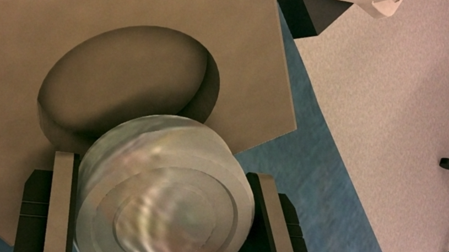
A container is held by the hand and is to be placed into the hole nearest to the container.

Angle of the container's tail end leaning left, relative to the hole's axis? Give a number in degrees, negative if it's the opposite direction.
4
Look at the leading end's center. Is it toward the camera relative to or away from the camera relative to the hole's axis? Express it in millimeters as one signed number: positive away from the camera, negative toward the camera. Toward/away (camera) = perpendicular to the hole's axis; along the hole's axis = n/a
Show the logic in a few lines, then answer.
Leading end at (156, 181), hole at (132, 103)
Gap along the axis ≈ 15.1 mm
Pushed straight in, it lands at (145, 146)
Its miss has a component of 45.3 px away from the camera
Scale that way ≈ 2.08 px/mm
Offset = 45.3 / 2.08 = 21.8 mm
=> 21.8
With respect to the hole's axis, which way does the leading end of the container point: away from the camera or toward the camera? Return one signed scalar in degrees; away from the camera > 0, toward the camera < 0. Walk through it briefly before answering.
If it were straight, the container would be seen about 54° from end-on
It's seen about 37° from end-on
Its tail end leans 54 - 37 = 17° toward the camera, so its leading end points away from the camera
=> 17
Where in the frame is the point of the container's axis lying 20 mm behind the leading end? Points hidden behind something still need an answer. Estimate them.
(164, 223)
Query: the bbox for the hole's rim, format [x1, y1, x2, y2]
[36, 25, 220, 164]
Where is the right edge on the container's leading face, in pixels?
(232, 160)
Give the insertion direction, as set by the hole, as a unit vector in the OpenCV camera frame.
[-0.26, -0.69, 0.68]
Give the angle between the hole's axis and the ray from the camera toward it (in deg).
45°
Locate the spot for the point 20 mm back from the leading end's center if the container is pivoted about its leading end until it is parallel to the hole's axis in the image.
(173, 233)
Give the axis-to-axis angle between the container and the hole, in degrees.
17°
